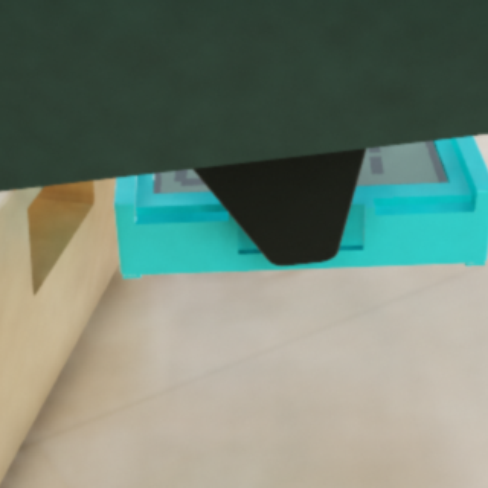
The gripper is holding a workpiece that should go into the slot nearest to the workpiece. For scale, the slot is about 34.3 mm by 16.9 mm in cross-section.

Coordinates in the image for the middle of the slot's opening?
(64, 205)
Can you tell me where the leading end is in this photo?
(121, 184)
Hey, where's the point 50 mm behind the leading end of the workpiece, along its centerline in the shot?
(399, 174)
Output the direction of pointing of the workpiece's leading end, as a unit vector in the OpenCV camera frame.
[-1.00, 0.04, 0.02]
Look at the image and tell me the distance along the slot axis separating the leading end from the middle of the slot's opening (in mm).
9 mm
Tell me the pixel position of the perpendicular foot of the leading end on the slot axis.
(113, 211)
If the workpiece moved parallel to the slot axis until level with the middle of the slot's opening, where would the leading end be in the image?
(72, 179)
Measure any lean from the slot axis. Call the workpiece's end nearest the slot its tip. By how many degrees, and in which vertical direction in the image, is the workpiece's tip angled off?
8.1° down
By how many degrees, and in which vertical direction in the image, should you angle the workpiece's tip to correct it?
8.1° up
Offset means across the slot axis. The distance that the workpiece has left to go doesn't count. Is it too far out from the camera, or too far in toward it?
Too far out from the camera, 3 mm.
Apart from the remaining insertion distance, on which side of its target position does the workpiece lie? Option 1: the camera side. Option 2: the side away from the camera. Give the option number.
2
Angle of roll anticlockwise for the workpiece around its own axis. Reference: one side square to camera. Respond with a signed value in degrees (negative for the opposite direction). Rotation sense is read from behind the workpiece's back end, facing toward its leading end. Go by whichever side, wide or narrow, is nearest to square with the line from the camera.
35.5
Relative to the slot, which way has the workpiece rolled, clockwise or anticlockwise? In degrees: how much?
anticlockwise, 8.9°
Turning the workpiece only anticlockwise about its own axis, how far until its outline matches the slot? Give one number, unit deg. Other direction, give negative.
-8.9
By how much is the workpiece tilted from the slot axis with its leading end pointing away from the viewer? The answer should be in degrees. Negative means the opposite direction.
-10.2
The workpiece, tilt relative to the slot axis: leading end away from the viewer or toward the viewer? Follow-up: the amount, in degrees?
toward, 10.2°
